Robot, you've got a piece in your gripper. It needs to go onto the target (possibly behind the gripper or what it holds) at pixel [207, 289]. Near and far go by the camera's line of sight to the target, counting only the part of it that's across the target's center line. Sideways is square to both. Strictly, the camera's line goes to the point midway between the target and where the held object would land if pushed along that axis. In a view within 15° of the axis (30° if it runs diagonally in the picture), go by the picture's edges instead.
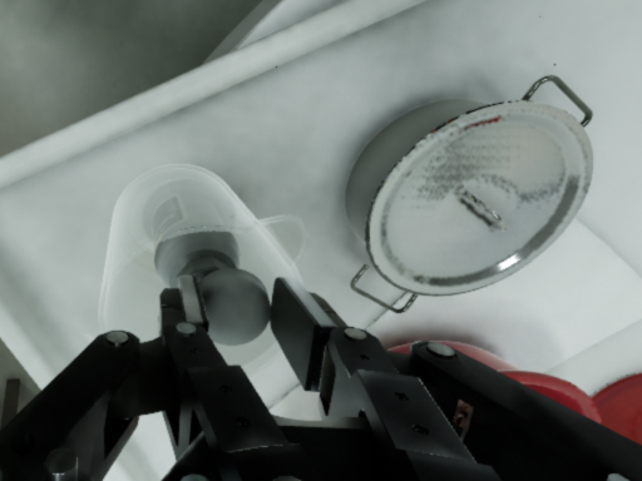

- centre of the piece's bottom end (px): (229, 303)
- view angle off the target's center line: 39°
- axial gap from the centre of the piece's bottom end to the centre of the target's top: 1.5 cm
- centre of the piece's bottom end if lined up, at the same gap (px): (214, 312)
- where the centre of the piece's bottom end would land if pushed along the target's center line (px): (220, 281)
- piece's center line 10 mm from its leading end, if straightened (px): (235, 320)
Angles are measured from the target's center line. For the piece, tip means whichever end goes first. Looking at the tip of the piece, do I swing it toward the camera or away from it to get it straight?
Toward
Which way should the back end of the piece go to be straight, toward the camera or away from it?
Away from the camera, by 11°.
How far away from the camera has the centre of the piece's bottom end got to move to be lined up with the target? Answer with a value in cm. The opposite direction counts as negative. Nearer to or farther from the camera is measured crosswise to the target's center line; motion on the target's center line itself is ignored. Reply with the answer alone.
0.2
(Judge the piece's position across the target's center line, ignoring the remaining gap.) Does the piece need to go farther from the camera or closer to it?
Farther from the camera, by 2 mm.
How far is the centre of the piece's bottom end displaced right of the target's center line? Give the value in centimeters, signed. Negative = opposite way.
0.6
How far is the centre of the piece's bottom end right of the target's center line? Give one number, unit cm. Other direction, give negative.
0.6
